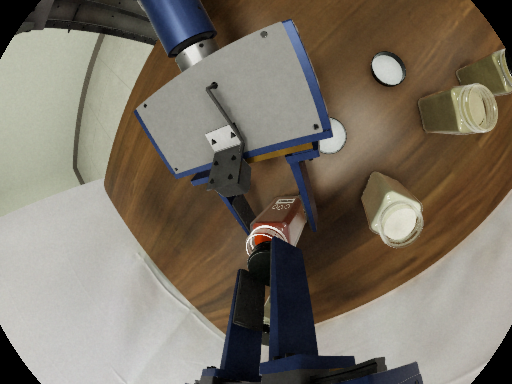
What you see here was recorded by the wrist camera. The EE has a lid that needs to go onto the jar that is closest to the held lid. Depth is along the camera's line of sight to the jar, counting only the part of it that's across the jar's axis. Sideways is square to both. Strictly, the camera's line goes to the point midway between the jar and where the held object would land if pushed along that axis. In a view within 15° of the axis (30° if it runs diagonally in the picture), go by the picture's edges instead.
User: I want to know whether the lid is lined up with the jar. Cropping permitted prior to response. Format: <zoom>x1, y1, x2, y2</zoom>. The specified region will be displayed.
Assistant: <zoom>210, 200, 320, 310</zoom>
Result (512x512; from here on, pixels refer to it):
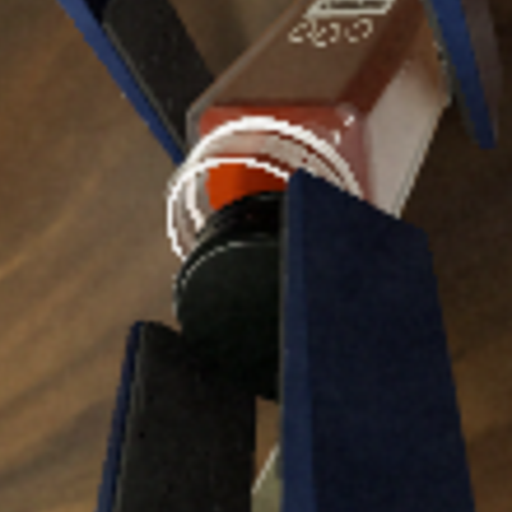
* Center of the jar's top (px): (249, 236)
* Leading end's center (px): (299, 284)
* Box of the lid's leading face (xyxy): [193, 188, 412, 367]
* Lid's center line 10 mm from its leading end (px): (283, 318)
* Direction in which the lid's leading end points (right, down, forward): [0.35, -0.31, 0.88]
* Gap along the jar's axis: 8.0 mm
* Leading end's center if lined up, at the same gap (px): (233, 259)
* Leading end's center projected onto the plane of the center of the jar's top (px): (313, 260)
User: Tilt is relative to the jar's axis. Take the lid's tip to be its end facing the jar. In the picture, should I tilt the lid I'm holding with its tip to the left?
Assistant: No
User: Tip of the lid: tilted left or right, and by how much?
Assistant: Left by 3°
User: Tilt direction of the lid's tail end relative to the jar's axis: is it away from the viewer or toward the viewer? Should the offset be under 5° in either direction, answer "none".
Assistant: none
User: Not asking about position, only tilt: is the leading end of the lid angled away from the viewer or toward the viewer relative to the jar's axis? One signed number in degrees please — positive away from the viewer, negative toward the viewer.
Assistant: 0
